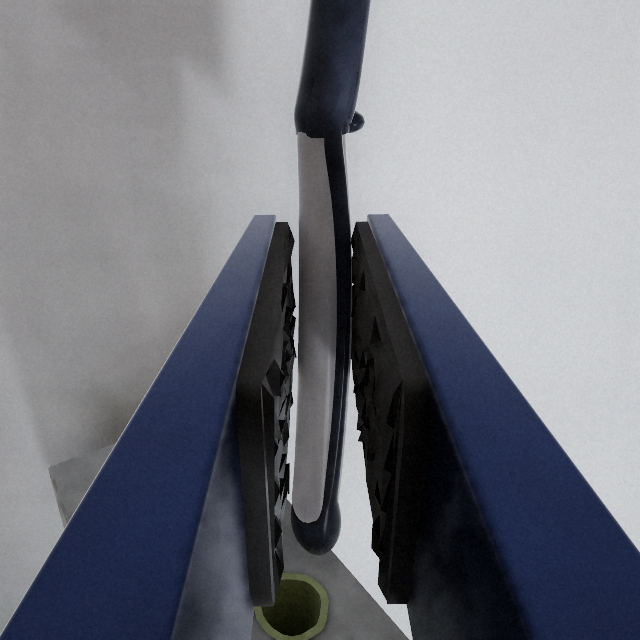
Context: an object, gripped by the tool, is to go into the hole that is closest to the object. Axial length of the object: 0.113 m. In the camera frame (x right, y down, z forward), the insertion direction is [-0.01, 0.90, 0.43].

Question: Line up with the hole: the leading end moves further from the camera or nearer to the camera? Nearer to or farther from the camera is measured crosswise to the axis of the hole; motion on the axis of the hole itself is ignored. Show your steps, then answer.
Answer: Leading end at (315, 539), hole at (291, 605)
Gap along the axis ≈ 9.7 mm
Pushed straight in, it lands at (314, 572)
Its miss has a component of 32.6 px further from the camera
Scale that way ≈ 4.26 px/mm
Offset = 32.6 / 4.26 = 7.7 mm
Answer: Nearer
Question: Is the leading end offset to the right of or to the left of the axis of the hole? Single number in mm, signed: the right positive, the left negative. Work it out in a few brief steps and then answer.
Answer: Leading end at (315, 539), hole at (291, 605)
Gap along the axis ≈ 9.7 mm
Pushed straight in, it lands at (314, 572)
Its miss has a component of 23.6 px to the right
Scale that way ≈ 4.79 px/mm
Offset = 23.6 / 4.79 = 4.9 mm
Answer: 4.9
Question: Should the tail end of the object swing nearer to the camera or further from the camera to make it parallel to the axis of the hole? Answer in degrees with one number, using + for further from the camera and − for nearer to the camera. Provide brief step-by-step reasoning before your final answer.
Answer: If it were straight, the object would be seen about 42° from end-on
It's seen about 41° from end-on
Its tail end leans 42 - 41 = 1° nearer to the camera, so its leading end points further from the camera
Answer: 1
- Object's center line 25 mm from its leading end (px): (317, 444)
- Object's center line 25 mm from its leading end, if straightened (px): (316, 443)
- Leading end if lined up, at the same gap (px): (290, 571)
